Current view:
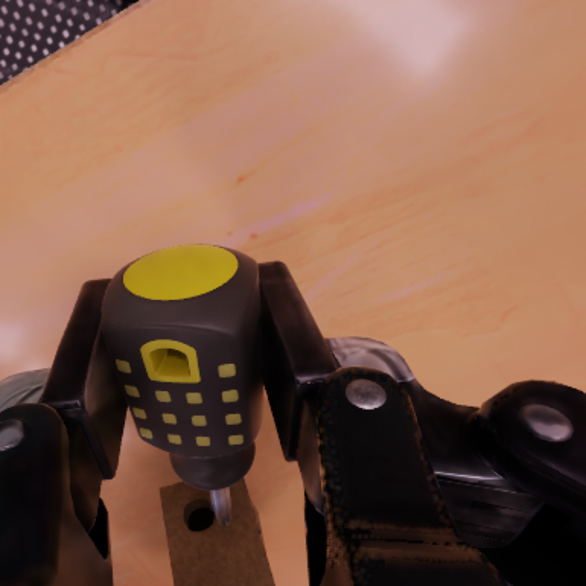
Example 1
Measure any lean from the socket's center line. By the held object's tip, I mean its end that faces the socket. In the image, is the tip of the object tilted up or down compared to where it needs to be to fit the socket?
down

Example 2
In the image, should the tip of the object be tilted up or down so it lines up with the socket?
up

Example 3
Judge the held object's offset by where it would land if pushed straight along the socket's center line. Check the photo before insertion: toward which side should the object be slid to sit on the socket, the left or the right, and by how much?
The left, 10.6 mm

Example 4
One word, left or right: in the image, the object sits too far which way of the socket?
right

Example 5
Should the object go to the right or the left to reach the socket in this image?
The left

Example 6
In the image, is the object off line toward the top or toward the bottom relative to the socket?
Toward the bottom

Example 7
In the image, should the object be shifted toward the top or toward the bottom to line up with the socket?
Toward the top

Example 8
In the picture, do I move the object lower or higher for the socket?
Move it higher in the picture.
